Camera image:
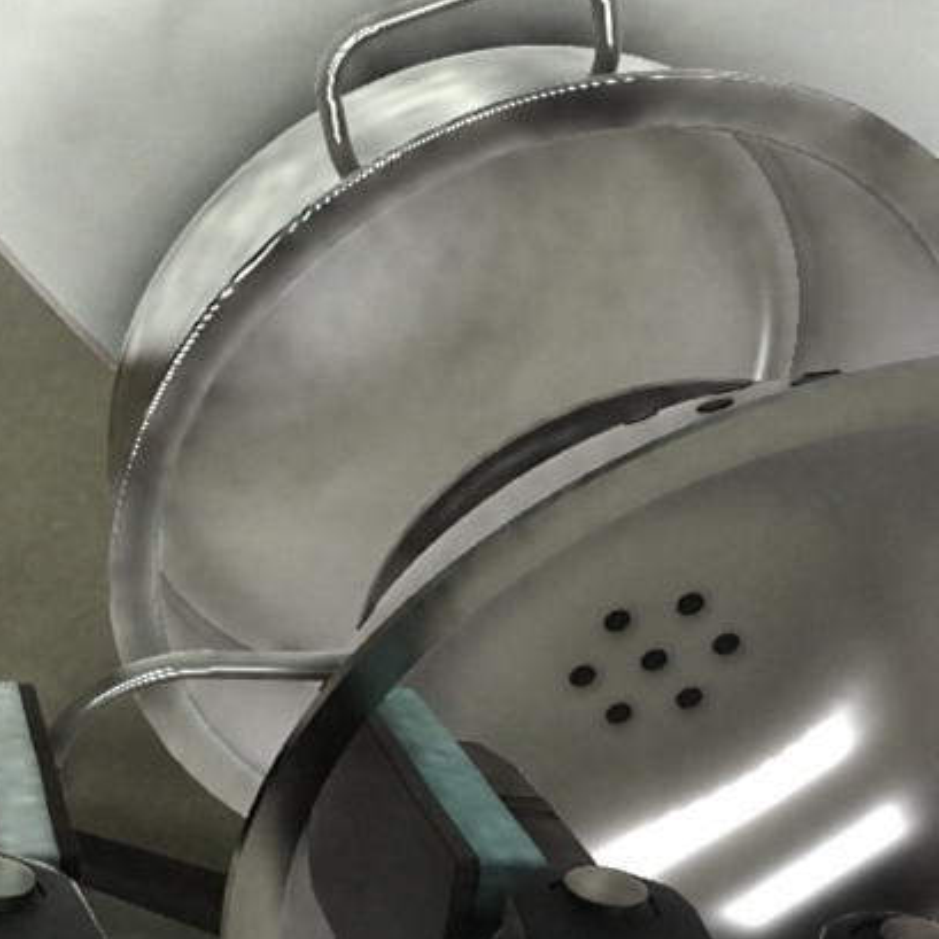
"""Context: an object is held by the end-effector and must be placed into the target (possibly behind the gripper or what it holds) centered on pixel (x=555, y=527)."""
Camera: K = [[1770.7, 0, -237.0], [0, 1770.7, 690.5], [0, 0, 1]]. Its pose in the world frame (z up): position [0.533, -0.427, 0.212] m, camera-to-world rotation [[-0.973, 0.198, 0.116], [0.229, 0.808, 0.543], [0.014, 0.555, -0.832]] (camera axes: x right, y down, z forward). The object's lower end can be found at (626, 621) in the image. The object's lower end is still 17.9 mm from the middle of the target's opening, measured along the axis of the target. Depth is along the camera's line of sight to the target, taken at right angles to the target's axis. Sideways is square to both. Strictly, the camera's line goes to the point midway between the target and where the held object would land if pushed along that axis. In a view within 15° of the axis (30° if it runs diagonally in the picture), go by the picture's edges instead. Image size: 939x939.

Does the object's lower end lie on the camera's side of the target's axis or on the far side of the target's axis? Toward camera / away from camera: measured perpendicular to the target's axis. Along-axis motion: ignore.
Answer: far side
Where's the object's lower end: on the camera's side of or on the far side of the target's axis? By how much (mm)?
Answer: far side, 1.7 mm
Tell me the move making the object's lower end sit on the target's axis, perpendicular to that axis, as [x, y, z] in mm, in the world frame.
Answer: [0.6, -1.6, 0.0]
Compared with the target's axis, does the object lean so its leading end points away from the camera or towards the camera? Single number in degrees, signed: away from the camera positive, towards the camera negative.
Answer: -1
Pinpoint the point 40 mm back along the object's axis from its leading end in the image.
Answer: (809, 879)
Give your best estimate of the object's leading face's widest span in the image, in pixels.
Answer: 589 px
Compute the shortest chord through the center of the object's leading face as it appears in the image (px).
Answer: 411 px
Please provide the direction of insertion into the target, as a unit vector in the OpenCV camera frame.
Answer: [-0.01, -0.56, 0.83]
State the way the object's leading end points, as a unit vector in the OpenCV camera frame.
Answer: [0.00, -0.59, 0.81]
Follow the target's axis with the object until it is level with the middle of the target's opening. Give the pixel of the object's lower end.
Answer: (560, 538)
